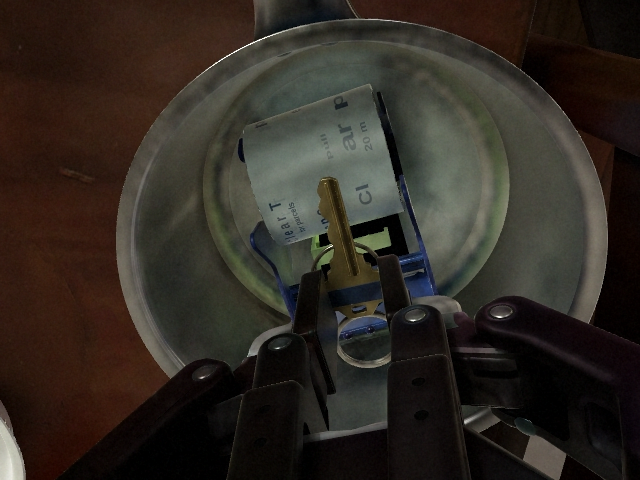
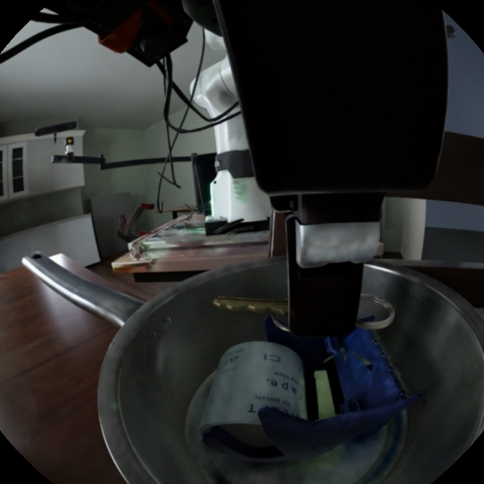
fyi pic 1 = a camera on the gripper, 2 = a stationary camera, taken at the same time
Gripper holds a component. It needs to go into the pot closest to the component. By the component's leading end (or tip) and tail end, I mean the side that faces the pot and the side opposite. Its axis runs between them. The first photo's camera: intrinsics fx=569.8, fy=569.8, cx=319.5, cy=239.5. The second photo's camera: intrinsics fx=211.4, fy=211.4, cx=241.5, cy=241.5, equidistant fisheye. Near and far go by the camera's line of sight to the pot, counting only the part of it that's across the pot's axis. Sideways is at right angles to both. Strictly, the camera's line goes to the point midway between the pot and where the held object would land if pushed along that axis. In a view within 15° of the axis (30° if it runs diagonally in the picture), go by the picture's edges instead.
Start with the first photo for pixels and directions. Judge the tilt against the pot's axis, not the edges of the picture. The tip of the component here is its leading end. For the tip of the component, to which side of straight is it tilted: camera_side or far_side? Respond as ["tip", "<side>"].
["tip", "camera_side"]
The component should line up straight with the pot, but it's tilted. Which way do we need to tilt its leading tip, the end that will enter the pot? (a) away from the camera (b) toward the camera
a
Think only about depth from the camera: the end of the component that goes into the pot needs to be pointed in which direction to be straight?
Away from the camera
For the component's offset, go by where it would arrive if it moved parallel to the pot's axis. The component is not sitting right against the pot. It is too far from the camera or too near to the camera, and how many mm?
Too far from the camera, by 9.3 mm.
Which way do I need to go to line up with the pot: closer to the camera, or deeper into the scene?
Closer to the camera.
